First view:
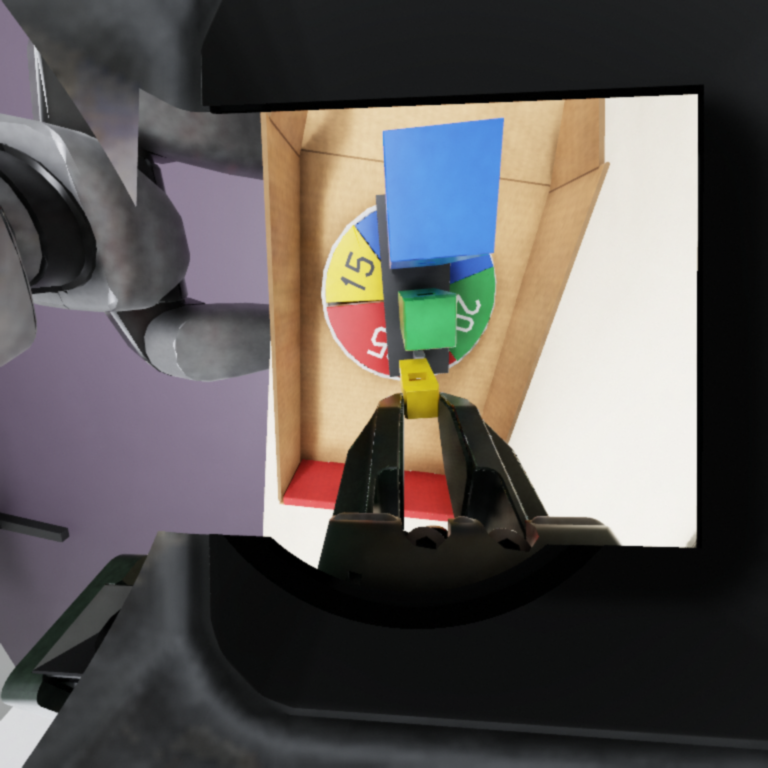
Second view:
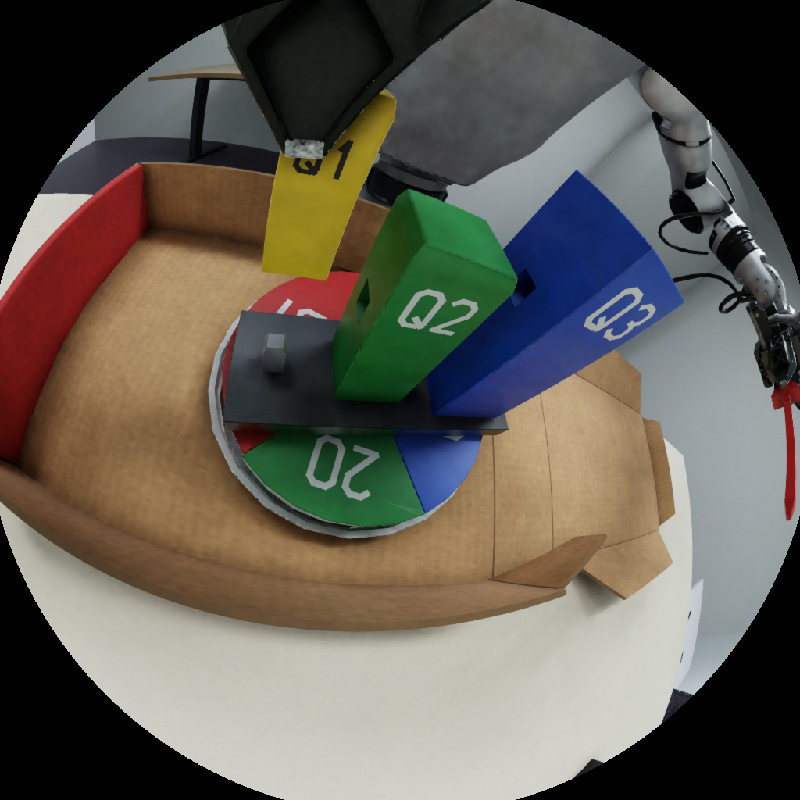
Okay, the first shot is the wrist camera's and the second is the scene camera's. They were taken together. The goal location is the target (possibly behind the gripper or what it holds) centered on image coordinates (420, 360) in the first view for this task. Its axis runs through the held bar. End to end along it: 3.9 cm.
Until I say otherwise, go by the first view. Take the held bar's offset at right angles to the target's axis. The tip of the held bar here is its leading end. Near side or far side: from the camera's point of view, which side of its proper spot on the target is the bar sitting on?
Near side

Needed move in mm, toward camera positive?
-4 mm

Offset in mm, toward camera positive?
4 mm

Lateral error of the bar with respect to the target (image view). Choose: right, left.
Left

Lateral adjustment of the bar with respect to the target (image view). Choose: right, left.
Right

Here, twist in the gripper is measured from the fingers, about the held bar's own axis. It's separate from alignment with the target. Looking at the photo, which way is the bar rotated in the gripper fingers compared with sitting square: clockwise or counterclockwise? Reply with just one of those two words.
counterclockwise
